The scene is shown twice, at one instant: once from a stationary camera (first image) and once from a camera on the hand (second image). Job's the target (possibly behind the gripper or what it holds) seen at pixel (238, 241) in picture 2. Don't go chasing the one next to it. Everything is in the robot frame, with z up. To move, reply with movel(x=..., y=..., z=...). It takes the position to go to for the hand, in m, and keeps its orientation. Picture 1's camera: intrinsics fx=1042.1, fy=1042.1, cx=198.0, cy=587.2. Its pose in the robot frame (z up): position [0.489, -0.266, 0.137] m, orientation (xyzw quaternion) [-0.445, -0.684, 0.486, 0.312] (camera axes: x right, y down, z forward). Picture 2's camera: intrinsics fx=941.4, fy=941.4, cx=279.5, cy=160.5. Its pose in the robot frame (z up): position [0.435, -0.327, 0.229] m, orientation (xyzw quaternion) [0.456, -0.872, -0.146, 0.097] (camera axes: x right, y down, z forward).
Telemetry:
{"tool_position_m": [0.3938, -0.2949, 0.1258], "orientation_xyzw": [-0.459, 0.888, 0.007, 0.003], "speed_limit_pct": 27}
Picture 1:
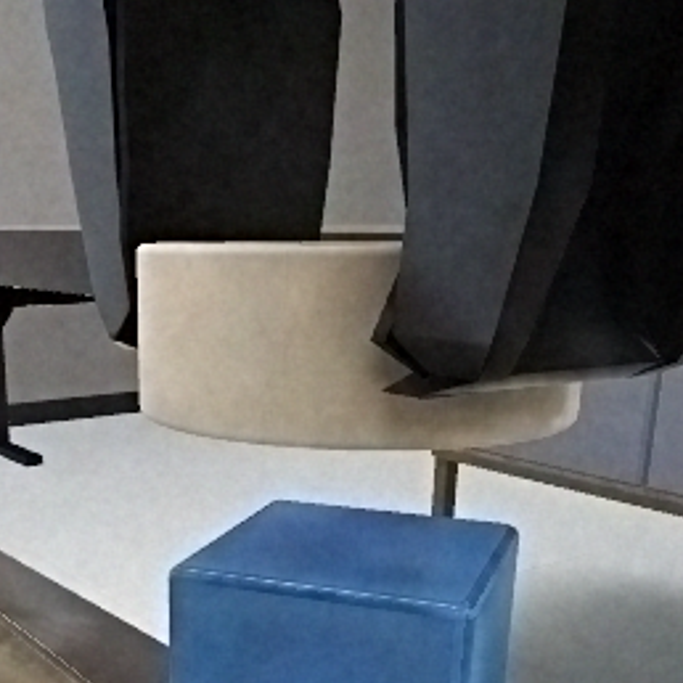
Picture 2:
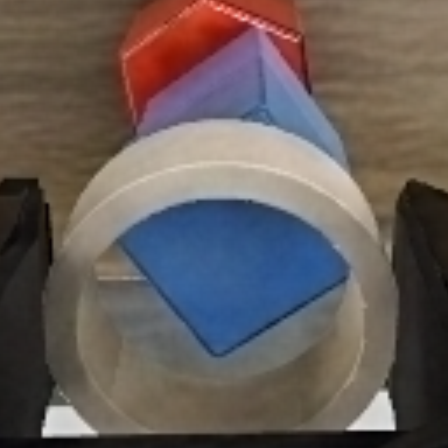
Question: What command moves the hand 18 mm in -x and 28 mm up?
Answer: movel(x=0.3758, y=-0.2949, z=0.1538)
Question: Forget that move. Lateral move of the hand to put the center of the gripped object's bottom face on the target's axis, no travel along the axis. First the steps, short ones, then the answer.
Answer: Now at [0.3938, -0.2949, 0.1258]
Move by [-0.0032, 0.0000, 0.0000]
x: 0.3938 - 0.0032 = 0.3906
y: -0.2949 + 0.0000 = -0.2949
z: 0.1258 + 0.0000 = 0.1258
Answer: movel(x=0.3906, y=-0.2949, z=0.1258)
